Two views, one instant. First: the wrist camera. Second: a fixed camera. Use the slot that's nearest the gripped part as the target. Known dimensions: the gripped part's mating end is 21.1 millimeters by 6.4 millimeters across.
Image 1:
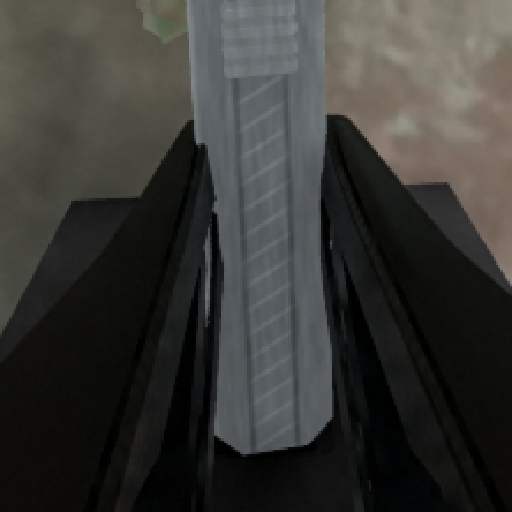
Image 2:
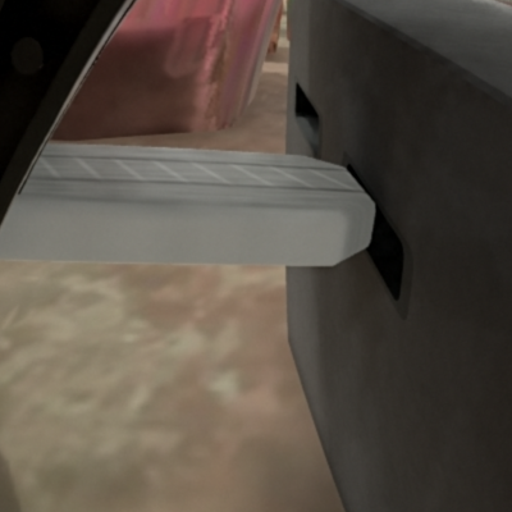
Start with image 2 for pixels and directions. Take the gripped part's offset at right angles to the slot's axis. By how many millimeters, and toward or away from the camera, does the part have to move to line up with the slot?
2 mm toward the camera.
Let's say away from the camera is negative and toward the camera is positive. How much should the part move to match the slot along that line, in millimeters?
+2 mm
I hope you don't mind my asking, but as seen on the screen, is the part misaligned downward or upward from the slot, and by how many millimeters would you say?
Upward, 2 mm
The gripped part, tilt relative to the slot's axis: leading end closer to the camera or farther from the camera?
Farther
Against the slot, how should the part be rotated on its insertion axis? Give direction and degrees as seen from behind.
Clockwise 6°
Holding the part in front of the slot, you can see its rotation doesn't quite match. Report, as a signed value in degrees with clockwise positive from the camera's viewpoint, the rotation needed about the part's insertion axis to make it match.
+6 degrees
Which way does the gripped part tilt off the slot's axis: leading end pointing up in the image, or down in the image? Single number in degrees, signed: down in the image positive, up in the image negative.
7
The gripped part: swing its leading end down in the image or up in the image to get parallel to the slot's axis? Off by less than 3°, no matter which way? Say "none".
Up
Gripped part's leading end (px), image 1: (273, 432)
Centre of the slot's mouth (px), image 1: (257, 430)
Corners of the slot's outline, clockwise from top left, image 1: (198, 411), (315, 406), (320, 450), (194, 455)
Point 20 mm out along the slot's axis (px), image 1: (250, 322)
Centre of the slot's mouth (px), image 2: (369, 225)
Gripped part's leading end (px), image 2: (358, 206)
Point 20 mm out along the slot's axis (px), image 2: (196, 241)
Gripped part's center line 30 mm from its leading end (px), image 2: (101, 196)
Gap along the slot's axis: 1 mm
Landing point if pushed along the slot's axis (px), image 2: (363, 206)
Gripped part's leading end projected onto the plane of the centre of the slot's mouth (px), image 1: (273, 435)
